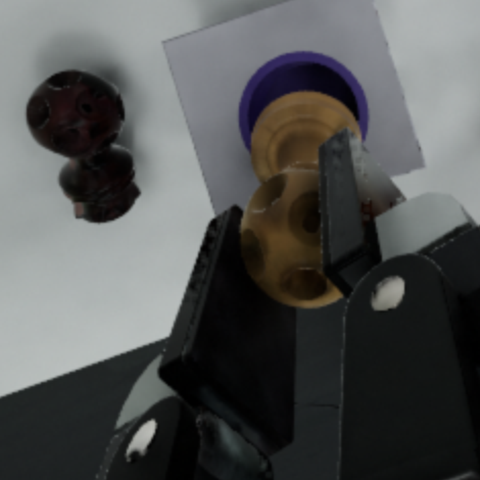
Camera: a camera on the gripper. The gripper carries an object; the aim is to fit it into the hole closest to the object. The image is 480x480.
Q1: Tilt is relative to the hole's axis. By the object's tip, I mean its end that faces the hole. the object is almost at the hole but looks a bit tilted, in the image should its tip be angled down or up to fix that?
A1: its tip should be angled down.
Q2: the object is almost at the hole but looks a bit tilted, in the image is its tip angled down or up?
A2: its tip is angled up.
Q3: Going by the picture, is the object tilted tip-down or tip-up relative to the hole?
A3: tip-up
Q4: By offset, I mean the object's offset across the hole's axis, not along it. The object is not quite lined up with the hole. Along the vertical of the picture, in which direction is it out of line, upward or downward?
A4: Downward
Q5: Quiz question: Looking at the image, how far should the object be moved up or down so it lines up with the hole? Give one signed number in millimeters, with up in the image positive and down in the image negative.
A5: +7 mm
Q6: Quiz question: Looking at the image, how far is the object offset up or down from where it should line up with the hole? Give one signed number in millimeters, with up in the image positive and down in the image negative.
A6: -7 mm
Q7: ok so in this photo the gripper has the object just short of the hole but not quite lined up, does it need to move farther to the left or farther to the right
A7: farther to the left
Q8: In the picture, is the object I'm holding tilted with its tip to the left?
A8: Yes
